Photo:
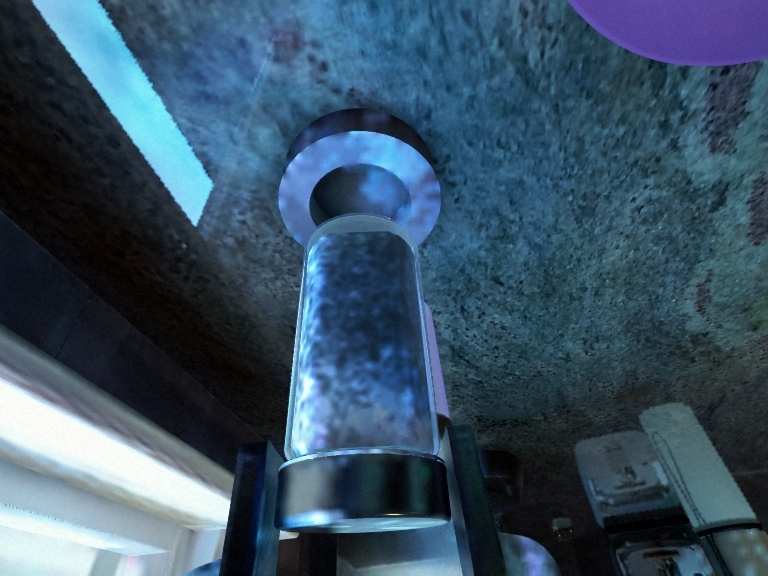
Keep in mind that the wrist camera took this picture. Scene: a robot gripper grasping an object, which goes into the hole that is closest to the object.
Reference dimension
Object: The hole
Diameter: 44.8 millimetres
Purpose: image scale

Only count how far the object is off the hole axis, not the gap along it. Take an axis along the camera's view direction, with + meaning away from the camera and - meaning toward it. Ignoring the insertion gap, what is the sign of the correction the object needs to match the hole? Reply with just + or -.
+
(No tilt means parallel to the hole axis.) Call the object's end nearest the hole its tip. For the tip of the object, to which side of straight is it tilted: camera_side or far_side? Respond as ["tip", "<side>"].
["tip", "camera_side"]
